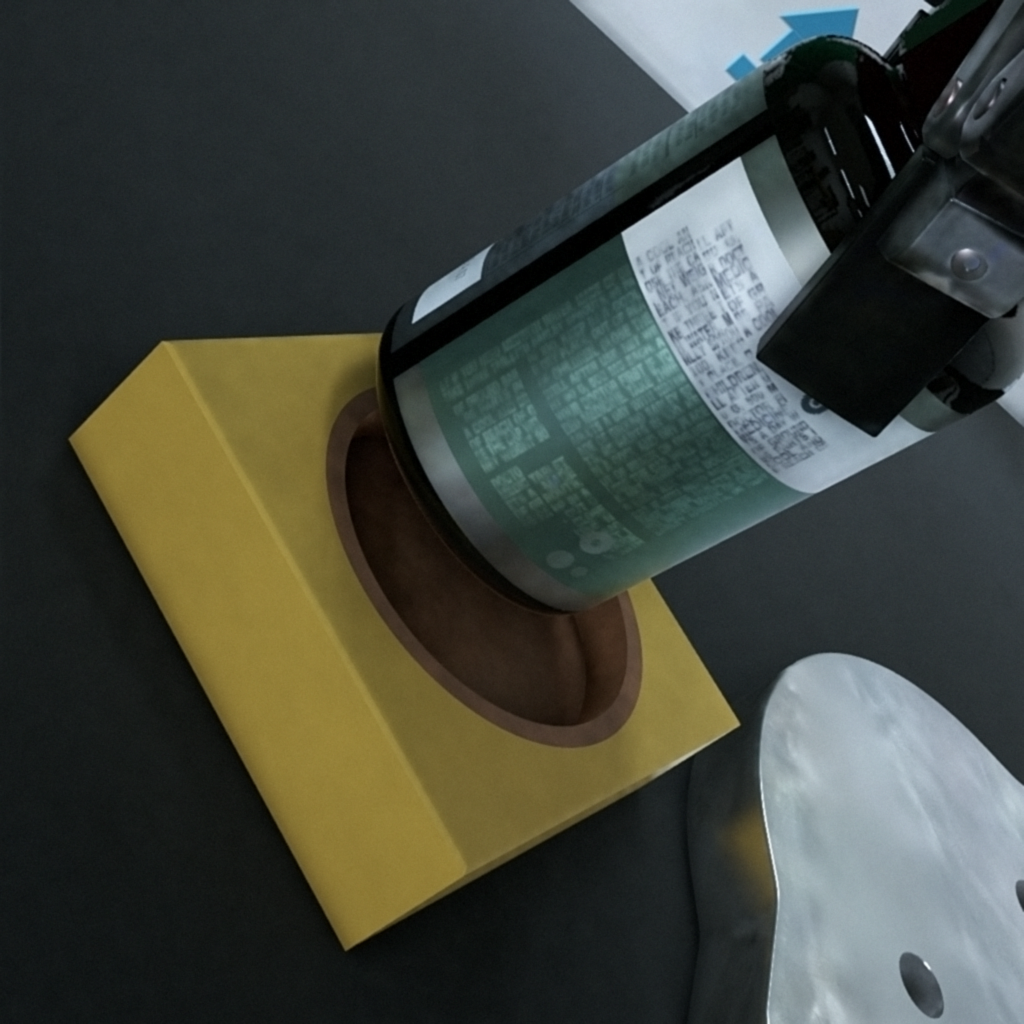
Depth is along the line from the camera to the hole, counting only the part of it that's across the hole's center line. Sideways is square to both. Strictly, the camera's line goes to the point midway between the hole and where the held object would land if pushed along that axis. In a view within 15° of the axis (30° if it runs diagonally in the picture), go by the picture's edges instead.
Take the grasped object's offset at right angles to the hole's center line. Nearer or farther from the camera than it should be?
farther
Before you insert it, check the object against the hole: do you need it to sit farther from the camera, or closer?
Closer
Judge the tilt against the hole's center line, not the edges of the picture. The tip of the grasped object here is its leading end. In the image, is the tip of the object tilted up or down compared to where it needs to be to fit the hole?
up
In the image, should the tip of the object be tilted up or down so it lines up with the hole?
down
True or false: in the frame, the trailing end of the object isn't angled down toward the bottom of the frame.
False
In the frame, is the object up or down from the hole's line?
It's up from the line in the frame.
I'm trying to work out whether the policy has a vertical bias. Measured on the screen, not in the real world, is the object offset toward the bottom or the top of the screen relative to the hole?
Top
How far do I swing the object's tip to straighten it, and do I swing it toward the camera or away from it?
2°, away from the camera
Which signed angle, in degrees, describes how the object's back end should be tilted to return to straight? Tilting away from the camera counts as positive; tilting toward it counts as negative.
-2°
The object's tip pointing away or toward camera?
toward
